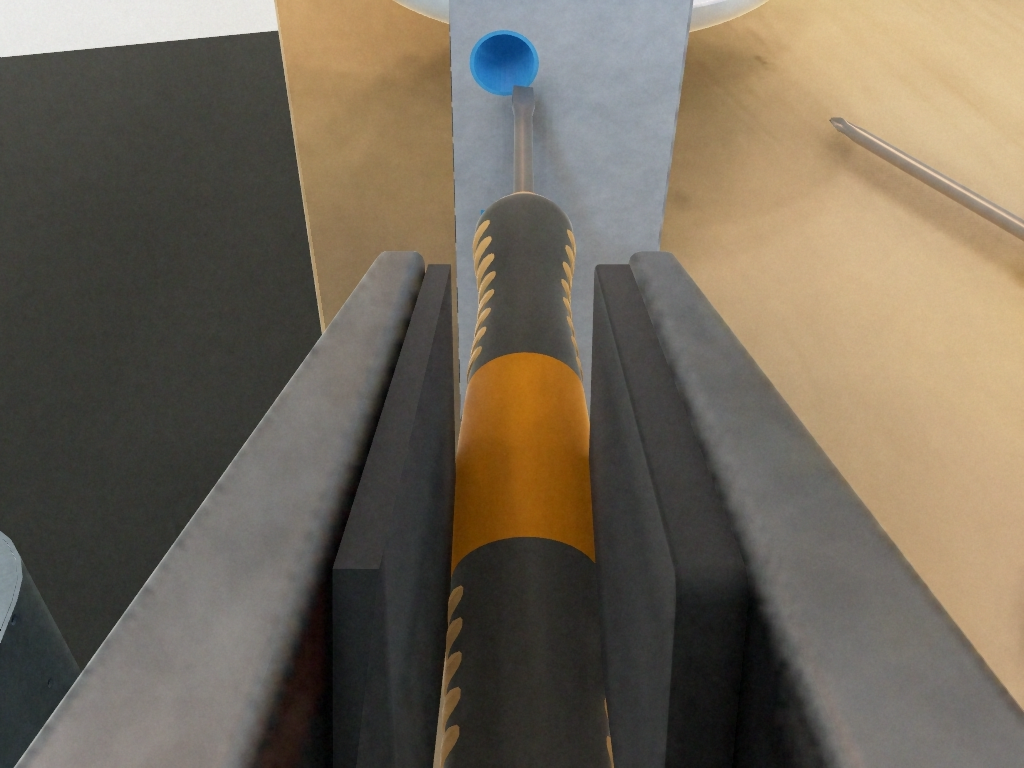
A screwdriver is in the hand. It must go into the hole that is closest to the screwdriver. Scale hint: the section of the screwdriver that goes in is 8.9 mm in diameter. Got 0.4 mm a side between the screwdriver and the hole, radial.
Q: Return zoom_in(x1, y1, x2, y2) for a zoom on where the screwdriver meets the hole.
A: zoom_in(420, 0, 650, 230)
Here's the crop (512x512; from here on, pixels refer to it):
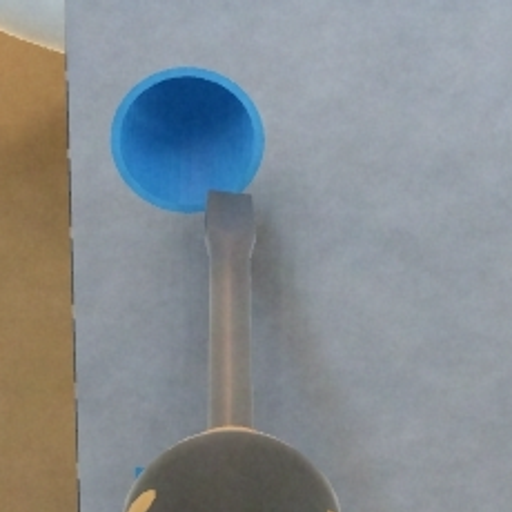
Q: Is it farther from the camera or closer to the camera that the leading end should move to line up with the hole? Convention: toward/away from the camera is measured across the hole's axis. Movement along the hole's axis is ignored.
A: Closer
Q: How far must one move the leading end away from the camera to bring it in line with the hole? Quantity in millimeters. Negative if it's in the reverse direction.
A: -2.5
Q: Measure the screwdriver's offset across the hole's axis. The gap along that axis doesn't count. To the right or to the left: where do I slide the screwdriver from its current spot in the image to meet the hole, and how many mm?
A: To the left, 3.1 mm
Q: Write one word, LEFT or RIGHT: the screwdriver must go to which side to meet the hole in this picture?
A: LEFT
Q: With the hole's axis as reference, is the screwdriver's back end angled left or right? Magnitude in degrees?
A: Right, 1 degree
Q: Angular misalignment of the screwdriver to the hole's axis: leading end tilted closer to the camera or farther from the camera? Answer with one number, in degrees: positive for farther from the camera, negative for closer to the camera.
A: 1
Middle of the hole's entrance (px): [187, 141]
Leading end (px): [229, 196]
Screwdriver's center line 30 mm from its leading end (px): [232, 417]
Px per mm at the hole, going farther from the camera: 13.2
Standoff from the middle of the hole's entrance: 3.3 mm
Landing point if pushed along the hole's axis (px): [229, 175]
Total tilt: 1 degree
